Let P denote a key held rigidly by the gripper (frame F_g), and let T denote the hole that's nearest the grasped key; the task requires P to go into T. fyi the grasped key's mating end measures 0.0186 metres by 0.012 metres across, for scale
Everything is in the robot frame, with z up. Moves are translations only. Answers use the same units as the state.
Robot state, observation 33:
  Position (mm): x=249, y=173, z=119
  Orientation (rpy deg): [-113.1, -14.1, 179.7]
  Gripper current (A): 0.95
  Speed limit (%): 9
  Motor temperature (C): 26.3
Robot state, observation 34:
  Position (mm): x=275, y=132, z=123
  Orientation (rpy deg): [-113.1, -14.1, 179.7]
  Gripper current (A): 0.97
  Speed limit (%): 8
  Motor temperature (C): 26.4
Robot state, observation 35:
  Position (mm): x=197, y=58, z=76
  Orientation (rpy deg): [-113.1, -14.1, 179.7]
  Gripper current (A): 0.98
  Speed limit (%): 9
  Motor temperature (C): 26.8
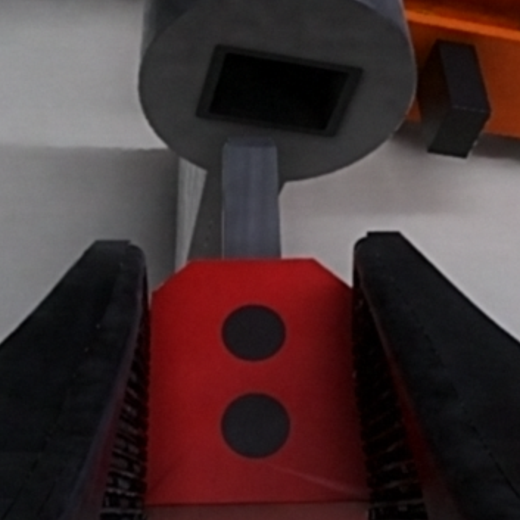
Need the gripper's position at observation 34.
x=275, y=132, z=123
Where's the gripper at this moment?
x=197, y=58, z=76
